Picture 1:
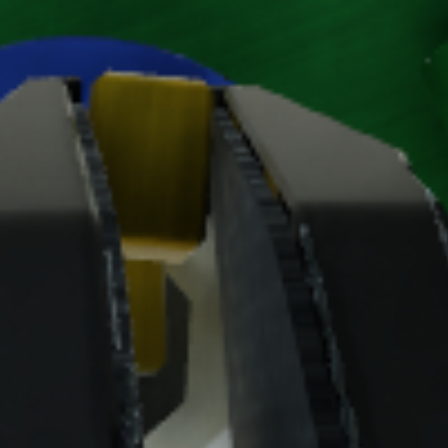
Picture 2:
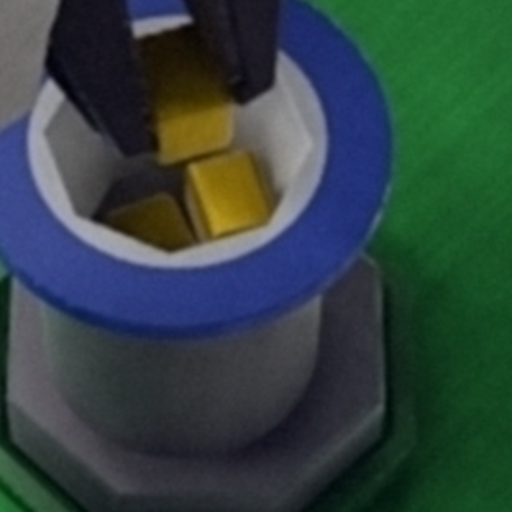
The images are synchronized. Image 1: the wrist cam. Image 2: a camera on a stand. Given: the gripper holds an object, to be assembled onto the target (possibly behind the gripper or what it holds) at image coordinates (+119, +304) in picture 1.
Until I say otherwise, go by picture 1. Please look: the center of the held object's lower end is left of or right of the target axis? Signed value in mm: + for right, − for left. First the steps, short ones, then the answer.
Leading end at x=140, y=178, target at x=119, y=304
Gap along the axis ≈ 31.9 mm
Pushed straight on, it lands at x=112, y=237
Its miss has a component of 6.3 px left
Scale that way ≈ 11.72 px/mm
Offset = 6.3 / 11.72 = 0.5 mm
Answer: -0.5
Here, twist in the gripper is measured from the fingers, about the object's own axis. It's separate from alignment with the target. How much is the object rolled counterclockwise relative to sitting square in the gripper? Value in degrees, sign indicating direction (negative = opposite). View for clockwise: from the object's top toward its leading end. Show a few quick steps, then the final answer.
Across its leading end, its midline runs from x=81, y=172 to x=199, y=184
Square in the fingers, that would run from x=81, y=179 to x=199, y=177
So it's rolled about 7° clockwise
Answer: -7
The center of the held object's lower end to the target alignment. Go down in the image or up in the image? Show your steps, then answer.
Leading end at x=140, y=178, target at x=119, y=304
Gap along the axis ≈ 31.9 mm
Pushed straight on, it lands at x=112, y=237
Its miss has a component of 66.7 px up in the image
Scale that way ≈ 11.87 px/mm
Offset = 66.7 / 11.87 = 5.6 mm
Answer: Down
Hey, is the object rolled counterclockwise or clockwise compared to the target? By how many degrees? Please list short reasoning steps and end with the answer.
Across its leading end, its midline runs from x=81, y=172 to x=199, y=184
Matched to the target, that would run from x=81, y=178 to x=199, y=178
So it's rolled about 6° clockwise
Answer: Clockwise, 6°
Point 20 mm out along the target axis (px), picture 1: x=137, y=280
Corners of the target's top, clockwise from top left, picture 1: x=71, y=238, x=166, y=238, x=169, y=372, x=72, y=371
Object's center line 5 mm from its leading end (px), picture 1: x=146, y=165
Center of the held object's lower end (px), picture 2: x=178, y=115
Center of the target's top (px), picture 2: x=155, y=238
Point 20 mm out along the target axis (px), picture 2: x=151, y=138
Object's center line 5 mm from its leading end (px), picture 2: x=177, y=87
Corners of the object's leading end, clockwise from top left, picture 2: x=121, y=81, x=199, y=59, x=235, y=149, x=156, y=172
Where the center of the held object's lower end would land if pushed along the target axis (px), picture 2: x=181, y=277
